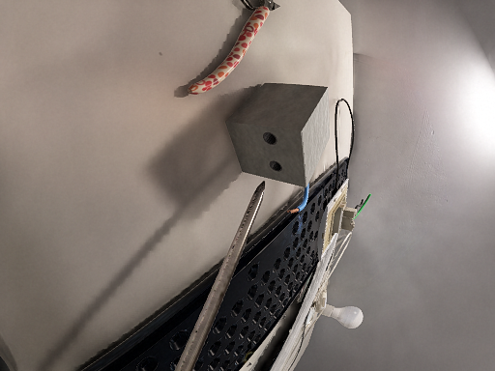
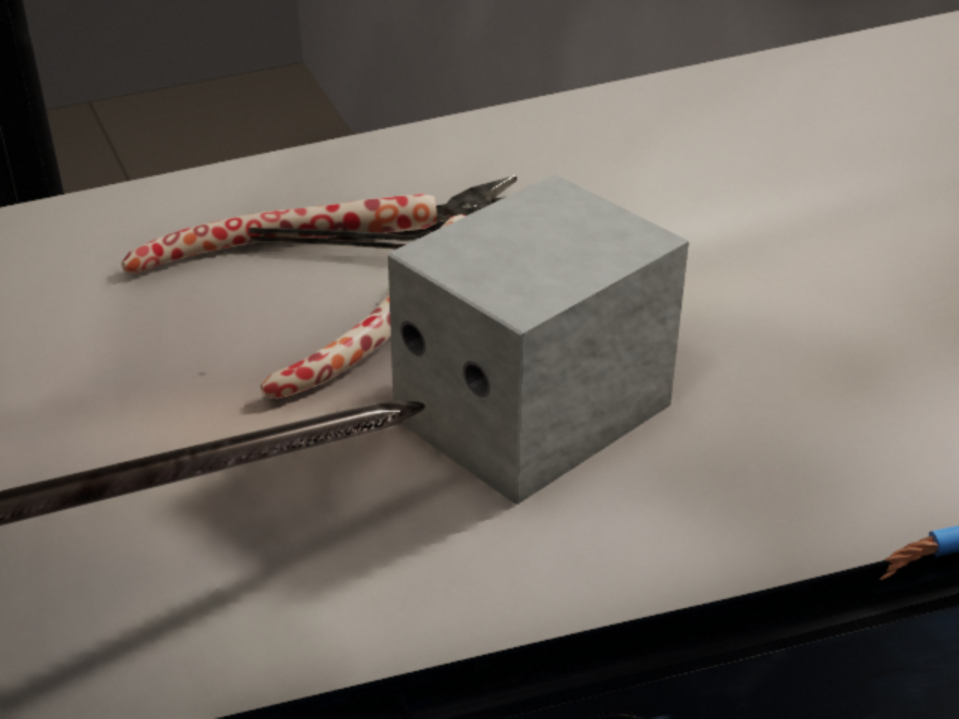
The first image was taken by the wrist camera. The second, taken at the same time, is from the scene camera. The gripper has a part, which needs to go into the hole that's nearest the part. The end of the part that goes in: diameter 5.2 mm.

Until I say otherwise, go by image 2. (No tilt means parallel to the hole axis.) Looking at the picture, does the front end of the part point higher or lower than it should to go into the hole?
lower
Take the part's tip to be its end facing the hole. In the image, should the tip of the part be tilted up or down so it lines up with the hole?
up
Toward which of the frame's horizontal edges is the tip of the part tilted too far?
Toward the bottom edge
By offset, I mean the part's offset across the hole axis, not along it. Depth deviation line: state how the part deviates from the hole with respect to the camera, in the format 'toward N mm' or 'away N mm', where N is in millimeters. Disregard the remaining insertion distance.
away 0.8 mm
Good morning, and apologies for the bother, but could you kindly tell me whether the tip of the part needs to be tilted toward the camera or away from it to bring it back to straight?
Toward
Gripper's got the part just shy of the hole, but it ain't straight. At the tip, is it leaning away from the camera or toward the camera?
Away
